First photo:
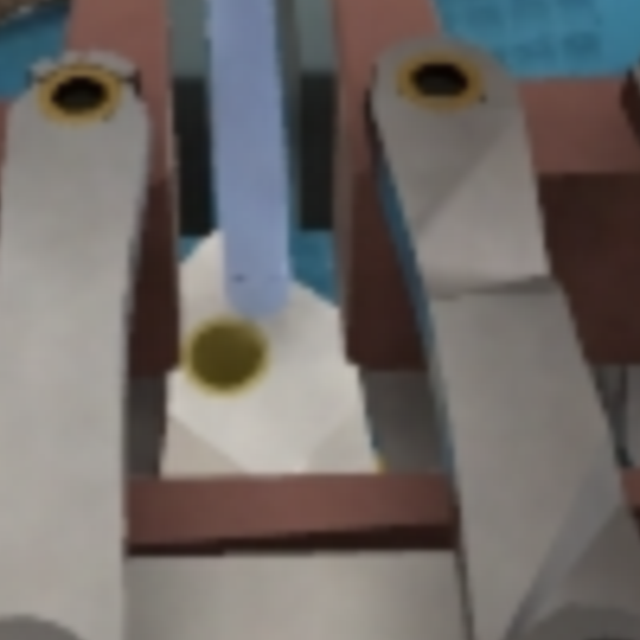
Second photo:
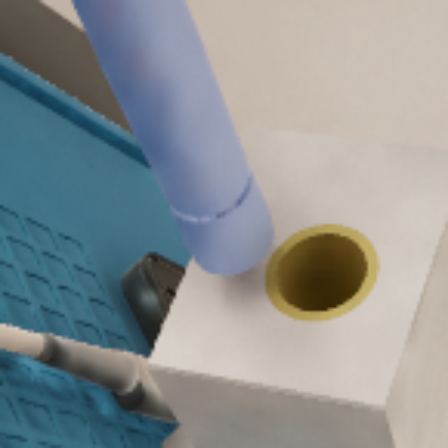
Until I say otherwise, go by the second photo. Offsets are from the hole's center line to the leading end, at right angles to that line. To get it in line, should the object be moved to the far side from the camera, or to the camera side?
To the camera side, 4.9 mm.
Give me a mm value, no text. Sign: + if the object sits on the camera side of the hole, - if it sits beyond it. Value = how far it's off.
-4.9
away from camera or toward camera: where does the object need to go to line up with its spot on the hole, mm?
toward camera, 4.9 mm
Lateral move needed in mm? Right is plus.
9.0 mm
